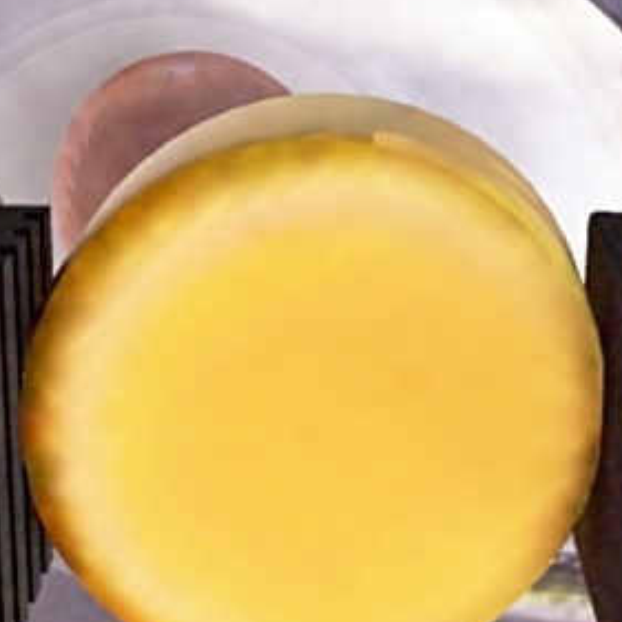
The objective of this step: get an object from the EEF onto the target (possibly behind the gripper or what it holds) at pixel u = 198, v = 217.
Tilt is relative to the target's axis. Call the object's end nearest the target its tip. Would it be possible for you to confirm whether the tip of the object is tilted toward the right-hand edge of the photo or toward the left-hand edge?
It is tilted toward the right-hand edge.
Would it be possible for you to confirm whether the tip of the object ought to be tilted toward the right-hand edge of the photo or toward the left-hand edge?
It ought to be tilted toward the left-hand edge.
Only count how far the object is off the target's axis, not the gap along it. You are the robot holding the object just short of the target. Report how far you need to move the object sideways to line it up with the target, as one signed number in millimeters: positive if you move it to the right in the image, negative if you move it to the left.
-3.4 mm
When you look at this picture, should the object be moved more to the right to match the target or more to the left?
left
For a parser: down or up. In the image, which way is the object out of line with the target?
up
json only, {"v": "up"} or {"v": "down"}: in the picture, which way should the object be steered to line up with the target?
{"v": "down"}
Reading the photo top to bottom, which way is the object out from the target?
Toward the top
